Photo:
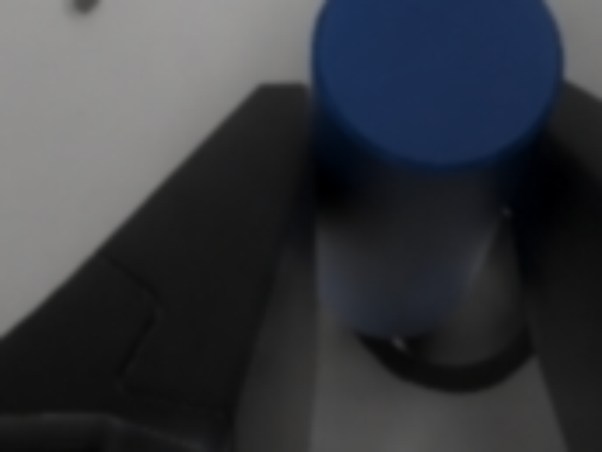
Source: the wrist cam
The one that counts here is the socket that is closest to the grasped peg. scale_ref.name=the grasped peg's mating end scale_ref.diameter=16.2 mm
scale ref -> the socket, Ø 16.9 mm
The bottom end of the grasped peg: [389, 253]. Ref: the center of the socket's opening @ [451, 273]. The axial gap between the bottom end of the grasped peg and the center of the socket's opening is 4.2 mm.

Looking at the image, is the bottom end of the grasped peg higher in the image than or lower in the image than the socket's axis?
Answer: higher

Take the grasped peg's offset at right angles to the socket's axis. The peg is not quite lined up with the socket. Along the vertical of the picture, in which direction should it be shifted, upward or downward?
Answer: Downward

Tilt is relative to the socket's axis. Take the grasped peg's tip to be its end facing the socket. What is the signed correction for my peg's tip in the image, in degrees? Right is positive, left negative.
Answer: 17°

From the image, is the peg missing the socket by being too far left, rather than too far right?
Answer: Yes

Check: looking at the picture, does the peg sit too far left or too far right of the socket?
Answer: Too far left

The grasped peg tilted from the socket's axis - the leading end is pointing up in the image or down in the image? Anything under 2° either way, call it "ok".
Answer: down

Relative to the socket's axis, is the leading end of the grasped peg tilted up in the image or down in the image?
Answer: down
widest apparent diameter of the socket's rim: 180 px
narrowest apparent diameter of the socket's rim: 173 px
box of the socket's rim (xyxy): [365, 186, 540, 366]
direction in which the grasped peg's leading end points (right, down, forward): [0.01, 0.47, 0.88]
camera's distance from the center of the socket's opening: 13.9 cm
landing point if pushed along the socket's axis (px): [399, 262]
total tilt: 17°
